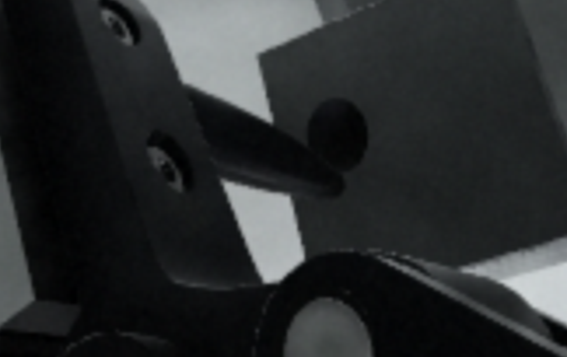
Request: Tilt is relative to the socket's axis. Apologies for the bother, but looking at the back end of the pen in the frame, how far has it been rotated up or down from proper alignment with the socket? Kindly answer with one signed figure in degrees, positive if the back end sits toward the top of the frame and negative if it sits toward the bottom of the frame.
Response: +10°

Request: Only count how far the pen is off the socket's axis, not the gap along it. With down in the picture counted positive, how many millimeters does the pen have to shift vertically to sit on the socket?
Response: -6.7 mm

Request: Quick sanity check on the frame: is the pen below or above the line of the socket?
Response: Below

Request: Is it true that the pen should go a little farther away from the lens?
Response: Yes

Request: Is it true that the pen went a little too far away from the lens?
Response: No
